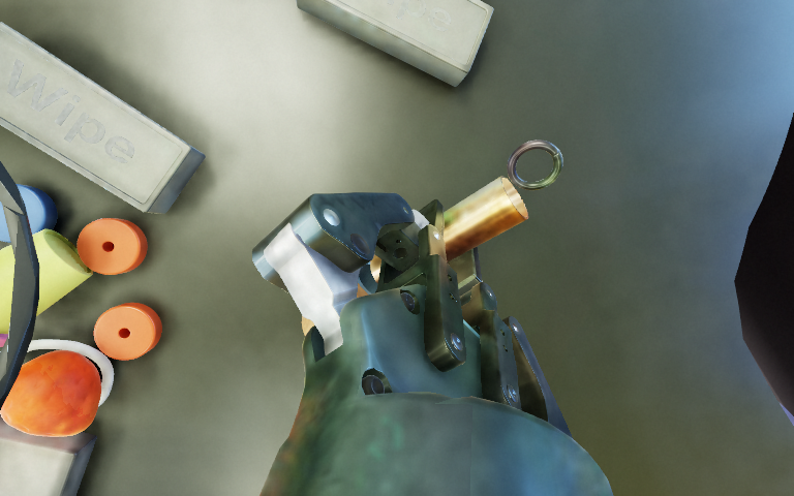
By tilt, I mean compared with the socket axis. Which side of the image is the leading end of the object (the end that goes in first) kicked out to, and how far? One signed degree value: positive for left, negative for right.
19°
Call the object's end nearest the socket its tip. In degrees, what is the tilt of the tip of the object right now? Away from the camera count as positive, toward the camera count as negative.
+6°
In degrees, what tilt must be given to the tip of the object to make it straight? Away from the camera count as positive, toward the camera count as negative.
-6°
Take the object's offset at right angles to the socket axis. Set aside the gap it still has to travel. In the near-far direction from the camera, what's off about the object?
It's too far from the camera.
